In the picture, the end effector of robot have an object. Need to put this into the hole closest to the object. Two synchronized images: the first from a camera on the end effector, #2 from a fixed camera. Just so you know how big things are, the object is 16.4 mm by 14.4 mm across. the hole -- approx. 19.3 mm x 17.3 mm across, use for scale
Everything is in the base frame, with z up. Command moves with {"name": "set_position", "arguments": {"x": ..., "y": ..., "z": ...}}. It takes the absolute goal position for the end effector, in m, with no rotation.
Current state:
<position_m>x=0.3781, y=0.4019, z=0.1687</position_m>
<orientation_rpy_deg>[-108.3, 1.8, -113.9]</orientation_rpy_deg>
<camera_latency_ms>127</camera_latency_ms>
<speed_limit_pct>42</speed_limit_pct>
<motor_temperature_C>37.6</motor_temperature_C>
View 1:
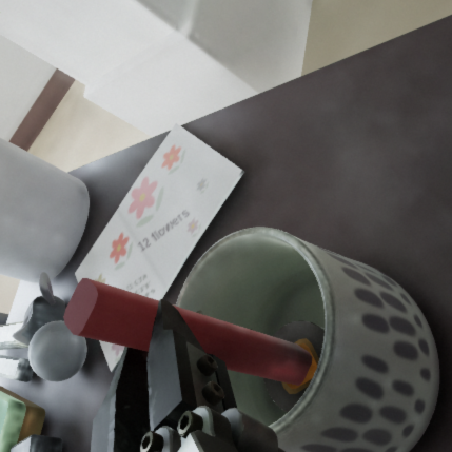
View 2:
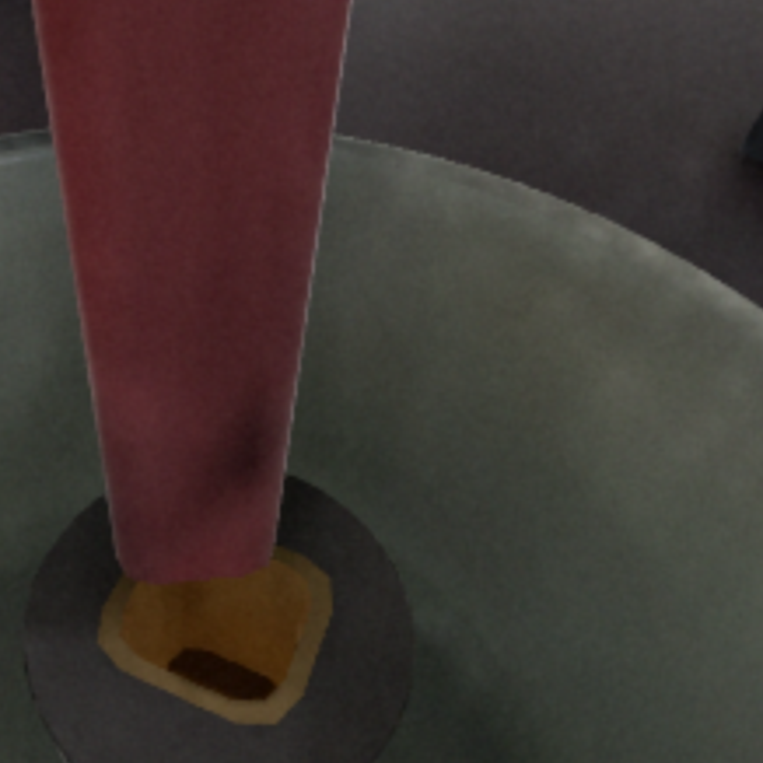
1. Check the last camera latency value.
127 ms
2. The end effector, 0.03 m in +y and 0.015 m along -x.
{"name": "set_position", "arguments": {"x": 0.3631, "y": 0.4319, "z": 0.1687}}
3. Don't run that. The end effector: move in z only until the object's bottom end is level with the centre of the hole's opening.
{"name": "set_position", "arguments": {"x": 0.3781, "y": 0.4019, "z": 0.1588}}
